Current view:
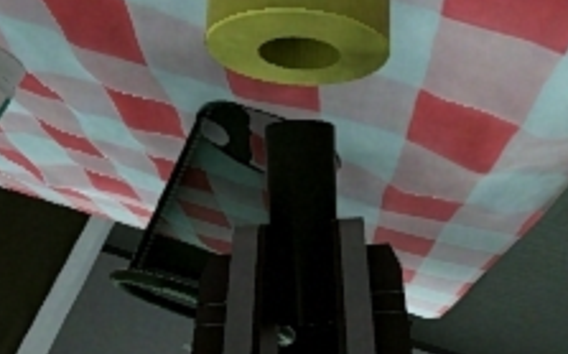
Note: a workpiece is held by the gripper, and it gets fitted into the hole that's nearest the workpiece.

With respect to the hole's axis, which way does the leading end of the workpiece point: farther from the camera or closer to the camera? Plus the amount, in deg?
closer, 3.9°
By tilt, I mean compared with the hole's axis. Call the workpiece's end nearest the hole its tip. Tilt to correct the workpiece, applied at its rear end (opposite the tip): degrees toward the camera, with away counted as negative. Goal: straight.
3.9°
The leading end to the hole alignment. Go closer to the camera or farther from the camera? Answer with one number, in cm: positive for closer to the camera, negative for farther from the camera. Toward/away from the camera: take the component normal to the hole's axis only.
+0.02
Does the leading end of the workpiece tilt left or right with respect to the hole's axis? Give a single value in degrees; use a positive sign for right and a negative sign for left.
-4.0
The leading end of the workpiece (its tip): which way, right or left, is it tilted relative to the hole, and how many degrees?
Left, 4.0°
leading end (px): [299, 126]
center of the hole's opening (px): [299, 54]
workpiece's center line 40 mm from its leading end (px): [307, 305]
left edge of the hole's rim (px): [257, 52]
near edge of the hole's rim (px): [300, 37]
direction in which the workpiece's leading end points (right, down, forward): [-0.05, -0.99, 0.09]
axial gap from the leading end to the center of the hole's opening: 1.72 cm
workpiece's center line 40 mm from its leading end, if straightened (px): [294, 306]
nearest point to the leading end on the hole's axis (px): [297, 126]
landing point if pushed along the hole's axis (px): [301, 55]
